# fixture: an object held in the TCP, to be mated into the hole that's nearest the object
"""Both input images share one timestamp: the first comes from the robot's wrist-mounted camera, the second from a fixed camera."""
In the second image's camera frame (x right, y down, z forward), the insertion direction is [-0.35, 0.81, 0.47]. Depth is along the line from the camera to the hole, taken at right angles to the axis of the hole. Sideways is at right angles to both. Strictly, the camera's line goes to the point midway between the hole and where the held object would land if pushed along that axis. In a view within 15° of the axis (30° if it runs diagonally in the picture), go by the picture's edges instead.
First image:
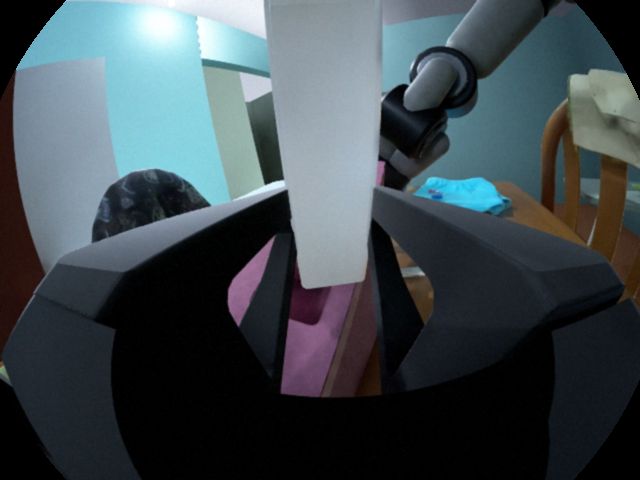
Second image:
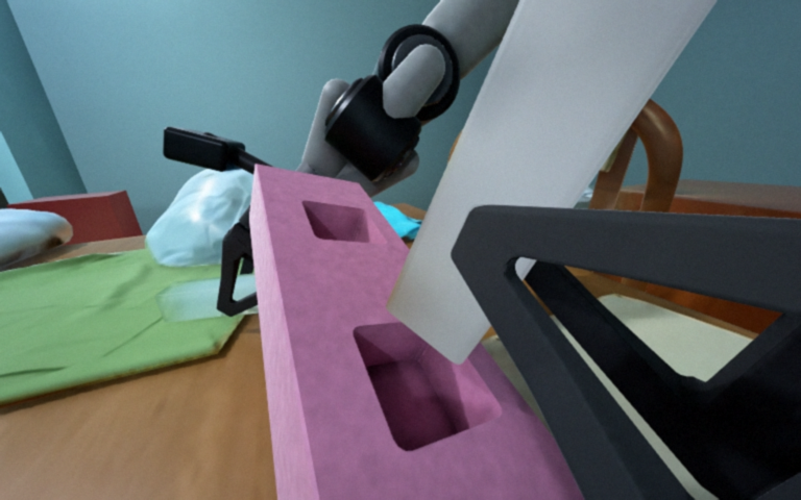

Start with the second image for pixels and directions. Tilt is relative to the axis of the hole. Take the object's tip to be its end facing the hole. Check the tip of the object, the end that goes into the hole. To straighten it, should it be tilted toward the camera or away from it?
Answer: Away from it

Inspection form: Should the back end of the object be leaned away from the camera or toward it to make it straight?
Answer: The back end should be leaned 1.6° toward the camera.

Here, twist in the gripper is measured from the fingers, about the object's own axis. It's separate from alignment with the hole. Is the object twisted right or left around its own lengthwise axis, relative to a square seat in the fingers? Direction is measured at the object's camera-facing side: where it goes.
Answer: right

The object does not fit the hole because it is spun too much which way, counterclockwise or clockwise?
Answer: counterclockwise

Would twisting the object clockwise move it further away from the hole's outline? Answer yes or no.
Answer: No

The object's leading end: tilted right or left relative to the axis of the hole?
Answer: right

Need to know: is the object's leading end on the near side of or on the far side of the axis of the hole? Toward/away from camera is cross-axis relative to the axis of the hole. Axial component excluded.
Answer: far side

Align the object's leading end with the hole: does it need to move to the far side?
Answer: no
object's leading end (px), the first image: [329, 262]
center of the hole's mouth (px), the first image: [294, 284]
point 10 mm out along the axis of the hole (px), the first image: [290, 270]
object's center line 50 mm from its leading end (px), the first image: [324, 159]
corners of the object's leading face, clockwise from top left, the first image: [297, 246], [350, 238], [366, 281], [302, 291]
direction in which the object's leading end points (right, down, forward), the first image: [0.05, 0.74, 0.67]
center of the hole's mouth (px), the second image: [425, 368]
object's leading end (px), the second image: [439, 318]
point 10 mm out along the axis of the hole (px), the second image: [440, 345]
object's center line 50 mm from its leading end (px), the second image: [519, 171]
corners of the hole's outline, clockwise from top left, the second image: [349, 327], [439, 316], [506, 413], [401, 459]
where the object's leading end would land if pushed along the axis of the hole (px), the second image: [435, 325]
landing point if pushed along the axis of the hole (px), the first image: [329, 267]
